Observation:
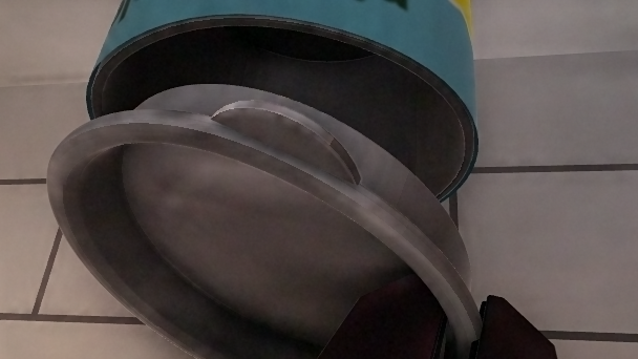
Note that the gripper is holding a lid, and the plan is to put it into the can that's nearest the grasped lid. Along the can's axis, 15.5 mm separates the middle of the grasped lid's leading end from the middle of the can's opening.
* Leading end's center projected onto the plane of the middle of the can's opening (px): [294, 157]
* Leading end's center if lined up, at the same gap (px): [271, 239]
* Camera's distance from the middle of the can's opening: 9.1 cm
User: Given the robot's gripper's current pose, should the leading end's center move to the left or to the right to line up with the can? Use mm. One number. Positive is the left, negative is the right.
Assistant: 1.7
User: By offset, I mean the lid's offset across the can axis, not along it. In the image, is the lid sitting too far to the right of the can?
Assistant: Yes
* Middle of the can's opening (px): [284, 156]
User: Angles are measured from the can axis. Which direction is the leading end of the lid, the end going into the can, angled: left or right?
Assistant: right
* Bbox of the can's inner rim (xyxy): [101, 29, 466, 227]
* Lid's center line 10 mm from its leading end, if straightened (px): [274, 303]
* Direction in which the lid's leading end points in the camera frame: [0.35, -0.69, 0.63]
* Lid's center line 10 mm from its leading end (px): [254, 293]
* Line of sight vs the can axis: 60 degrees
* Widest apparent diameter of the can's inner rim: 368 px
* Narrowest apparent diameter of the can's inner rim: 191 px
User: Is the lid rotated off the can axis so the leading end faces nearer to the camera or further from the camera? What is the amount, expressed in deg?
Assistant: Further, 12 degrees
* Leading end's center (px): [282, 241]
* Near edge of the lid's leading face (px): [320, 107]
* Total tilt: 22 degrees
